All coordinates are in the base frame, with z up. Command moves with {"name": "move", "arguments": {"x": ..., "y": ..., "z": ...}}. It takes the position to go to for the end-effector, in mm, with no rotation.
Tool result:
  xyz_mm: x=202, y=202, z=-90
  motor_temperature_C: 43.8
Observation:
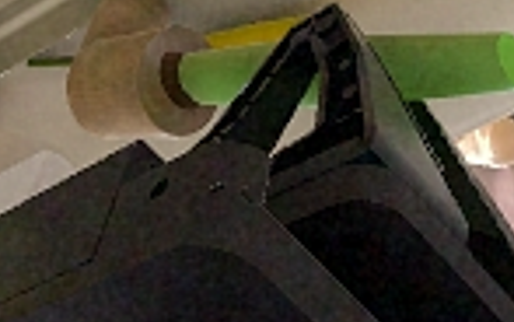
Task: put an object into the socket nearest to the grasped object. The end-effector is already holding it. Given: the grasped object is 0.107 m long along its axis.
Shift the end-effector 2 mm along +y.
{"name": "move", "arguments": {"x": 202, "y": 204, "z": -90}}
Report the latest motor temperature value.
43.8 C
